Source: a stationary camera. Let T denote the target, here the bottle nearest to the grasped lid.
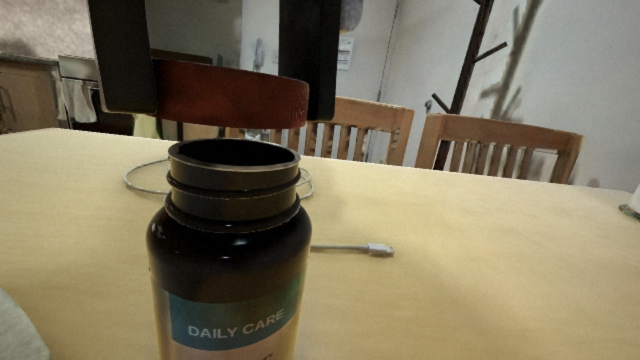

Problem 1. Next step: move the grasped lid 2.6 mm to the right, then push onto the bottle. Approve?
Yes. It's already straight, so go ahead.
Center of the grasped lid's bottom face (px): (230, 115)
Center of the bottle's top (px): (239, 149)
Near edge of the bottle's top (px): (240, 168)
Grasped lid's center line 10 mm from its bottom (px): (230, 75)
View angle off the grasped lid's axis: 83.6°
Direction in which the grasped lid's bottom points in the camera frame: [-0.13, 0.94, 0.32]
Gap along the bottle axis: 9.2 mm
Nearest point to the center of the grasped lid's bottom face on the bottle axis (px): (240, 116)
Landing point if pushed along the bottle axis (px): (229, 148)
